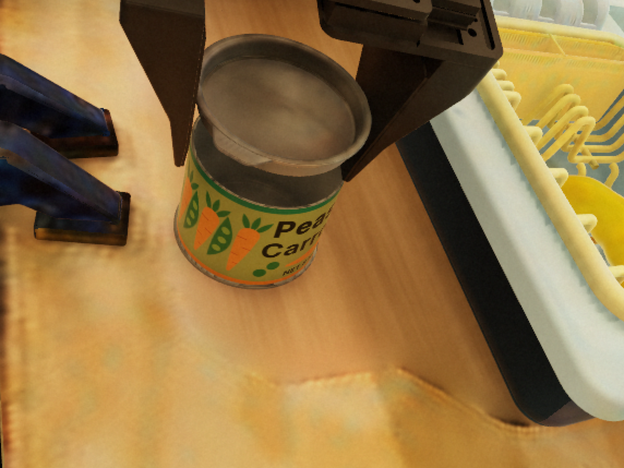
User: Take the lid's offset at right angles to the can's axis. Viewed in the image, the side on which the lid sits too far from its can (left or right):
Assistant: Left
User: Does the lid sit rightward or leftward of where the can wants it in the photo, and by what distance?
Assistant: Leftward, 0.9 mm
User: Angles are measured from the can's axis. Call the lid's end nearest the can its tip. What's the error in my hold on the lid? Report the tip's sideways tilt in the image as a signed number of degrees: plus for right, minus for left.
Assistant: -2°
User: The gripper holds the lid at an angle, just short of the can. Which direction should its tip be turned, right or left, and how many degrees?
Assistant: Right, 2 degrees
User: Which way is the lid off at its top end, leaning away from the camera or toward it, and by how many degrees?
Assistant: Toward the camera, 2°
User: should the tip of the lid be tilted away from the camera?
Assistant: no
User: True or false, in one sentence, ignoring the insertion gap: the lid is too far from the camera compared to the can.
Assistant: False, it is not too far from the camera.
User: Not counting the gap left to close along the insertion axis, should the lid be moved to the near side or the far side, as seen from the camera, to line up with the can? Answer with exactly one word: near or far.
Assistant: far
